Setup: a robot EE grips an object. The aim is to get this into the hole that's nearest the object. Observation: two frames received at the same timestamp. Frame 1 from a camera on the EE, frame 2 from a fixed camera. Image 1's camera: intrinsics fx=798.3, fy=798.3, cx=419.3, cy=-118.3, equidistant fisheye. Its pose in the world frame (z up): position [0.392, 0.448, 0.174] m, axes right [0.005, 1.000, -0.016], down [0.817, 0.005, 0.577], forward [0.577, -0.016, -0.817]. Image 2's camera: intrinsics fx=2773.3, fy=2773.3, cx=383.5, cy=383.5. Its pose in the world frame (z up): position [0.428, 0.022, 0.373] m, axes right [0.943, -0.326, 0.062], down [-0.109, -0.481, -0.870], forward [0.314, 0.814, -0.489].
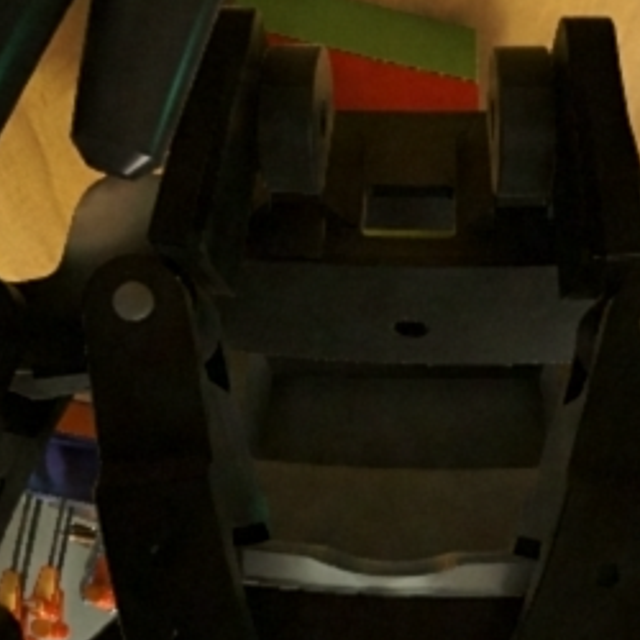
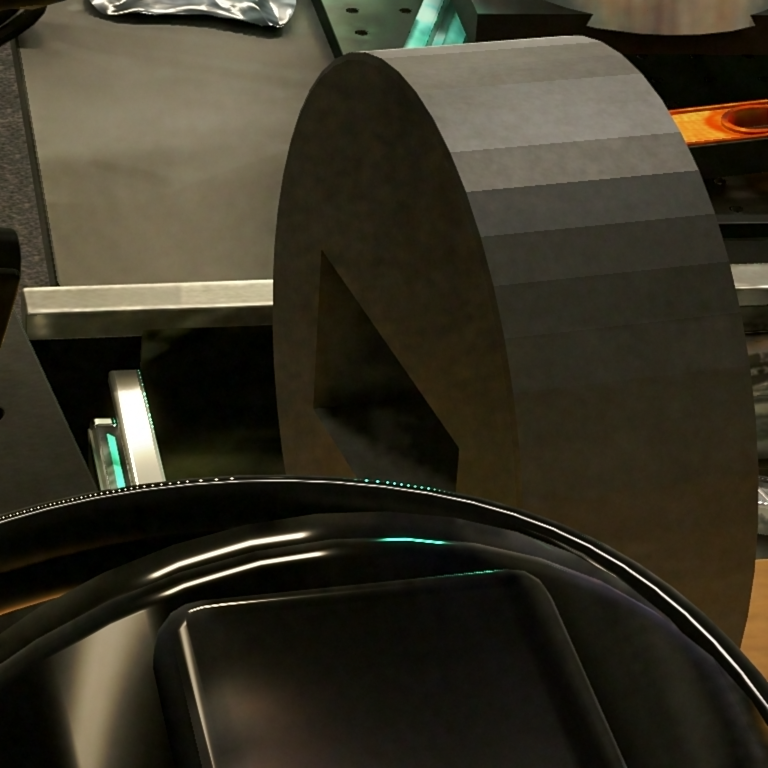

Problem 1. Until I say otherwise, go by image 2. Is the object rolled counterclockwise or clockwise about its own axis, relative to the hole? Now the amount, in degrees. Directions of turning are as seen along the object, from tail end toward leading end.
0 deg

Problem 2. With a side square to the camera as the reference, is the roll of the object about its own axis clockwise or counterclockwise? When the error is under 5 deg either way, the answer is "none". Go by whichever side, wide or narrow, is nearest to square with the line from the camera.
Clockwise

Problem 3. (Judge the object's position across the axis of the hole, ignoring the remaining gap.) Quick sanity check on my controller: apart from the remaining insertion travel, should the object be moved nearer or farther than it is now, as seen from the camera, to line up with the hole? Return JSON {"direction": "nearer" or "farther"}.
{"direction": "nearer"}

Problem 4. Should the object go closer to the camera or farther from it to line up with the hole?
Closer

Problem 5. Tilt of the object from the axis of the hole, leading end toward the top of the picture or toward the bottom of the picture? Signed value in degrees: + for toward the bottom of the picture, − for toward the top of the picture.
-8

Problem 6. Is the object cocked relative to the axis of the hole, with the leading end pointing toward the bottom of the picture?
No

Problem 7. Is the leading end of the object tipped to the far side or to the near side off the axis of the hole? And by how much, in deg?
4 deg to the near side

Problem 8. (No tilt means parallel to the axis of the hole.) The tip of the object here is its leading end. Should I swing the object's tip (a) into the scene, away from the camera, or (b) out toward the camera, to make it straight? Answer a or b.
a
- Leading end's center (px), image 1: (412, 289)
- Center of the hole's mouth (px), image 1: (402, 402)
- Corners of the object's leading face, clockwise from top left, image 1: (227, 212), (603, 214), (631, 358), (193, 354)
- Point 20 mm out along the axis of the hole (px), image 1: (399, 377)
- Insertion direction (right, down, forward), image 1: [0.01, 0.82, 0.58]
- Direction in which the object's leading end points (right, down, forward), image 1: [0.01, 0.90, 0.45]
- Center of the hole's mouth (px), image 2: (380, 425)
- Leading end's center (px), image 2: (72, 475)
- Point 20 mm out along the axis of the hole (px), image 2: (278, 437)
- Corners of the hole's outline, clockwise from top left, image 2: (321, 249), (459, 445), (445, 617), (312, 408)
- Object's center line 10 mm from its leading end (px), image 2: (19, 489)
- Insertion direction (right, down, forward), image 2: [0.94, -0.11, 0.31]
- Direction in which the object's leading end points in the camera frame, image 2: [0.94, -0.25, 0.24]
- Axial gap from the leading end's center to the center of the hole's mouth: 58.1 mm
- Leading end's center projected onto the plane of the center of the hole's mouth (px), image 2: (373, 438)
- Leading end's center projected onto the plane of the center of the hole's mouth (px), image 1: (415, 385)
